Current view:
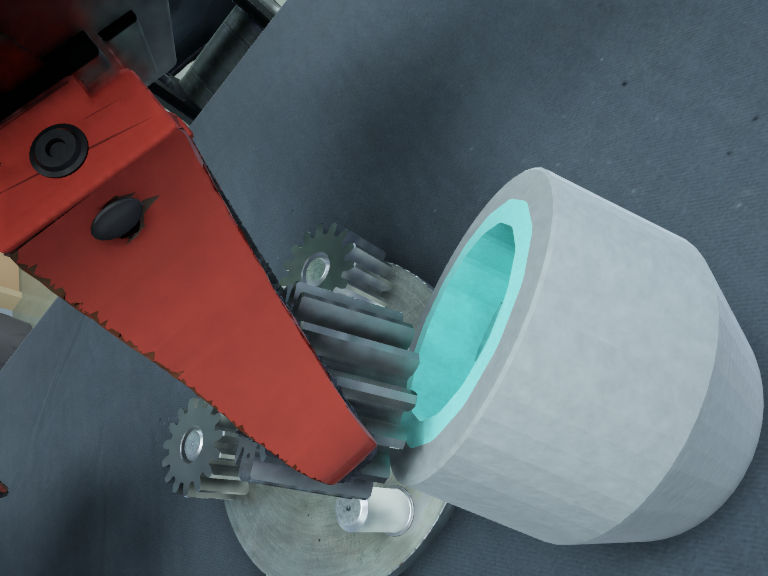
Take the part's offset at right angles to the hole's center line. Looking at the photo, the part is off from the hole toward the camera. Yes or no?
No
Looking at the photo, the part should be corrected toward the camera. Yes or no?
Yes
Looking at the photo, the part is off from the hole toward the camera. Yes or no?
No
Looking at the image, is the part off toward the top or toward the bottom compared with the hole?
It's off toward the bottom of the image.
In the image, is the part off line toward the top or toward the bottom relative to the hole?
Toward the bottom
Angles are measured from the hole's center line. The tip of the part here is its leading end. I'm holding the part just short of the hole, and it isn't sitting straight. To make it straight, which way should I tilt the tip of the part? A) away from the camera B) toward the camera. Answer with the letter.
B
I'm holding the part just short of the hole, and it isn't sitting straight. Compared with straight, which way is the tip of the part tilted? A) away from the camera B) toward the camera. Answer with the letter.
A
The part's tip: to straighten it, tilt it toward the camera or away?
Toward, by 13°.
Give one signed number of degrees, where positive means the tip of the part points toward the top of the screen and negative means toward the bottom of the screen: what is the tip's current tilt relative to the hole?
7
